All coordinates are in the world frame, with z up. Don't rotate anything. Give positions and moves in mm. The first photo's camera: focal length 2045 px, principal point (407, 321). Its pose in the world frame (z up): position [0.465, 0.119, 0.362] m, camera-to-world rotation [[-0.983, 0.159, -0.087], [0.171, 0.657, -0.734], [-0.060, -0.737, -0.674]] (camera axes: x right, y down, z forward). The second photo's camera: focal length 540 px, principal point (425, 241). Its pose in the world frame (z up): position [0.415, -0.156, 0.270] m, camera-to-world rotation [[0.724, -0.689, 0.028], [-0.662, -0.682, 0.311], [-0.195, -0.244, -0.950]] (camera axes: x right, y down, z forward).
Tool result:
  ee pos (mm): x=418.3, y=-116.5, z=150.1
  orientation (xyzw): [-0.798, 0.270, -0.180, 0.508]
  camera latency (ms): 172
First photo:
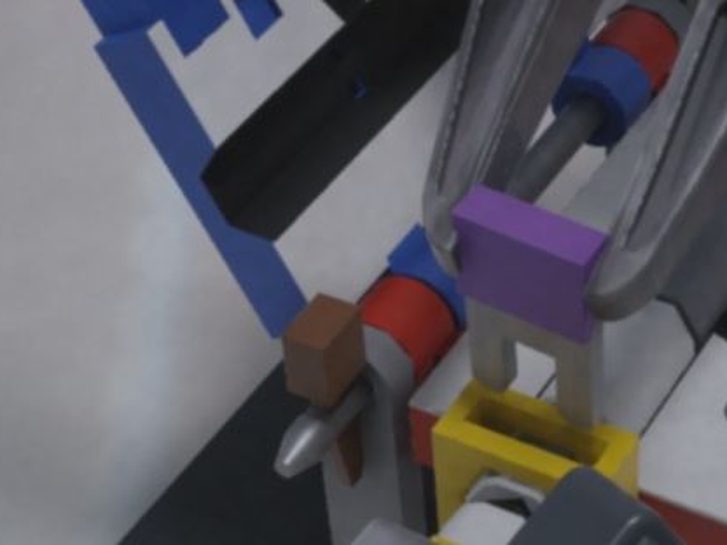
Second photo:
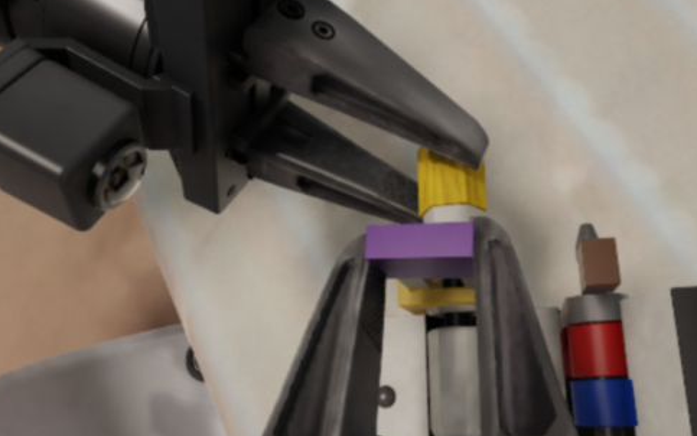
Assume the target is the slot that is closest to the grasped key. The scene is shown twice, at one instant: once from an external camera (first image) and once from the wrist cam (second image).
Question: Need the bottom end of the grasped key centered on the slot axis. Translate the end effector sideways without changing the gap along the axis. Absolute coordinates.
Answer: x=419.3, y=-114.1, z=150.1
